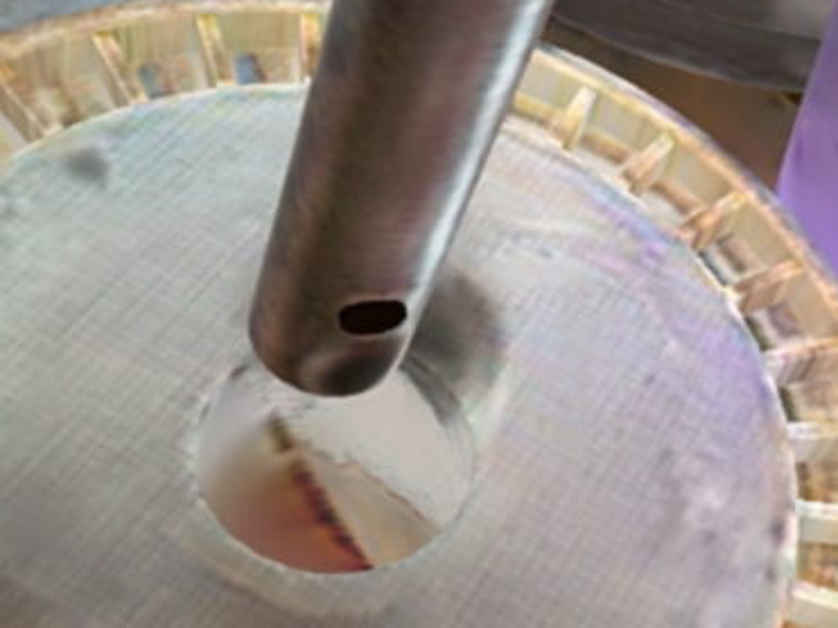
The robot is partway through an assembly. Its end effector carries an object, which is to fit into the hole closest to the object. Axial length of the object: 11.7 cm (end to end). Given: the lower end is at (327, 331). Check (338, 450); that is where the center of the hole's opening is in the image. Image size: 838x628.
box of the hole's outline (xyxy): [194, 336, 474, 573]
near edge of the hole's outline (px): (325, 574)
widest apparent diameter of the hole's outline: 281 px
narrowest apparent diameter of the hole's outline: 237 px
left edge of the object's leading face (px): (246, 318)
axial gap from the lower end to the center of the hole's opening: 22.1 mm
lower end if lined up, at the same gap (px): (351, 334)
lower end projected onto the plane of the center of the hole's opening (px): (317, 447)
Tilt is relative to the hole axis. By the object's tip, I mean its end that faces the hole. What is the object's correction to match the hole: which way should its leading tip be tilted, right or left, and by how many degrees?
Right, 7.1 degrees
